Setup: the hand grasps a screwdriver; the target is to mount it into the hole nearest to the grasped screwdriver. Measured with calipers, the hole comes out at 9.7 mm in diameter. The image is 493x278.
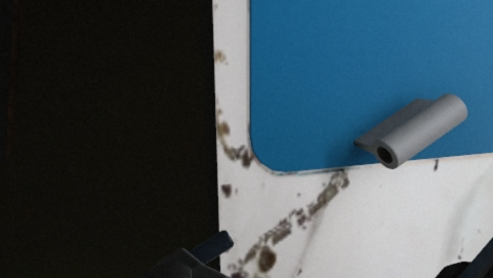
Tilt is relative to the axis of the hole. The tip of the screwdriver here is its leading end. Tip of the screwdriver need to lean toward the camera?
No
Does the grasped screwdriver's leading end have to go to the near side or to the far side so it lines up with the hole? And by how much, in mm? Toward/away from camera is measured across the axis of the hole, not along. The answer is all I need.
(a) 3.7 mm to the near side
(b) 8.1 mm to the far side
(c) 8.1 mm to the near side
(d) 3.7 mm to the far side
b
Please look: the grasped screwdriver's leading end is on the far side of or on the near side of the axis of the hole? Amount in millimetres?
8.1 mm to the near side
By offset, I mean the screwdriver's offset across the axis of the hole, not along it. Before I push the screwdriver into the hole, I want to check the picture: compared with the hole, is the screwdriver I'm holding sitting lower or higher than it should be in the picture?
higher
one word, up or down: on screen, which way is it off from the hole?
up
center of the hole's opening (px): (384, 155)
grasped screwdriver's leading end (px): (230, 236)
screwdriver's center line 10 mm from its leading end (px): (211, 248)
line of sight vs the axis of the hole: 60 degrees
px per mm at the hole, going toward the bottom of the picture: 2.1
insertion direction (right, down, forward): [0.83, -0.52, 0.20]
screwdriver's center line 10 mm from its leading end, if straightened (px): (211, 249)
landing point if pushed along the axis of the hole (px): (380, 135)
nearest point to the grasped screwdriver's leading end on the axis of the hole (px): (239, 255)
